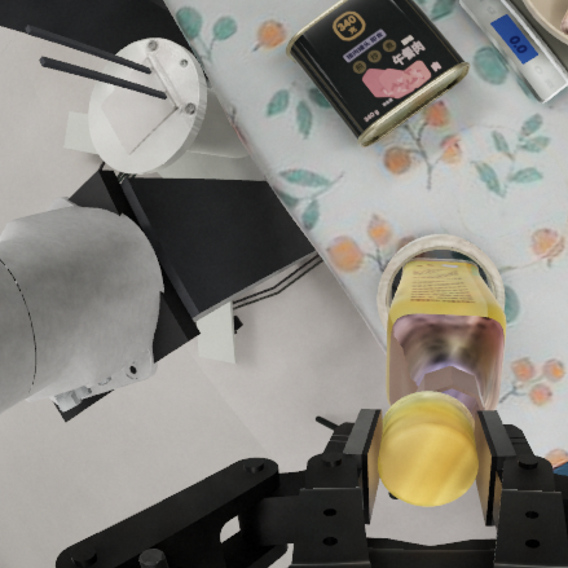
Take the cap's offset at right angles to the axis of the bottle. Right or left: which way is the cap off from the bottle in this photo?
It's off to the left.

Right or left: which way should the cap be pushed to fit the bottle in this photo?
It should be pushed to the right.

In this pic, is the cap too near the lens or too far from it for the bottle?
Too far
